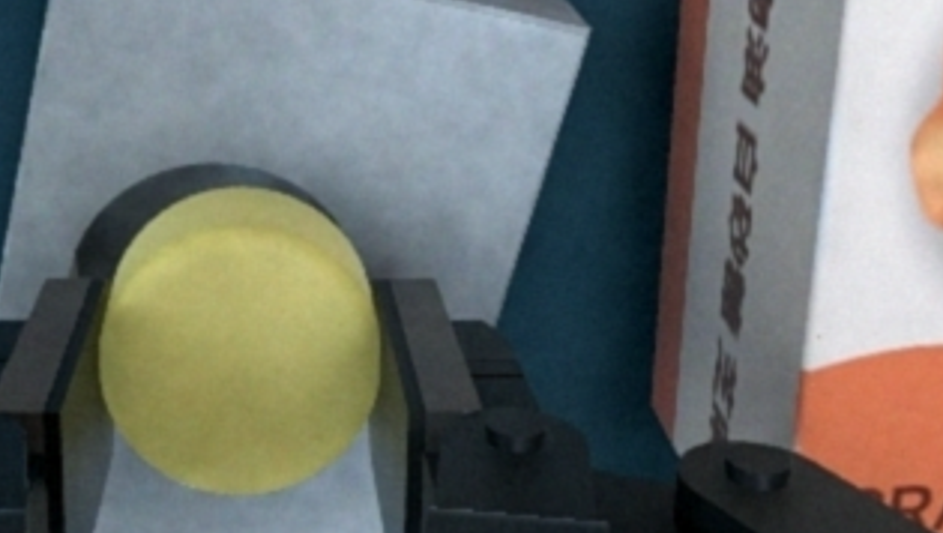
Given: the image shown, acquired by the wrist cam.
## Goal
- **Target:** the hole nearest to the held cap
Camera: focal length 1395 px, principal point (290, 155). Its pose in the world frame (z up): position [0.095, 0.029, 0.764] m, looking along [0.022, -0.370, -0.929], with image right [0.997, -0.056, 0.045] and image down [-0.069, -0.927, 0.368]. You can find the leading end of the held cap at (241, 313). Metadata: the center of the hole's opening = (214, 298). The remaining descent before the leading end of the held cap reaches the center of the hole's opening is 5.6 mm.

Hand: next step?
Tilt the held cap's rear end 9° away from the viewer, pivoting on its leading end. Move the held cap 3.2 mm to the left. Then slide it straight in.
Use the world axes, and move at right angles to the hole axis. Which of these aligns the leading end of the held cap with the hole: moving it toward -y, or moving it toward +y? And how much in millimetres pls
0.6 mm -y
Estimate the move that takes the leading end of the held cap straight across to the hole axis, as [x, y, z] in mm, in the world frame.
[-3.2, -0.6, 0.0]
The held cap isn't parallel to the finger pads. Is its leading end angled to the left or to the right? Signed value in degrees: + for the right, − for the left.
-1
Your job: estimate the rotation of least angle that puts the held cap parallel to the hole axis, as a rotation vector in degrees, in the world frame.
[10, 0, 0]
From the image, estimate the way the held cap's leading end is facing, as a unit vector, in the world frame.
[0.00, -0.17, -0.99]
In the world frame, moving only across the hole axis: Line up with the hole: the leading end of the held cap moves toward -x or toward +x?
-x
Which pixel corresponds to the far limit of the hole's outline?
(216, 424)
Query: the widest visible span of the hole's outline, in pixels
293
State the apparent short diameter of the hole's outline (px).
260
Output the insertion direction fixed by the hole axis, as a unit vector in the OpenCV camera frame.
[-0.05, -0.37, 0.93]
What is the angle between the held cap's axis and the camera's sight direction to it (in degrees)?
19
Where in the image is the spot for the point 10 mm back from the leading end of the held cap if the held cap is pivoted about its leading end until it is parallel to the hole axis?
(242, 356)
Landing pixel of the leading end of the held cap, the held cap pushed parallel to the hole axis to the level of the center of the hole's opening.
(240, 292)
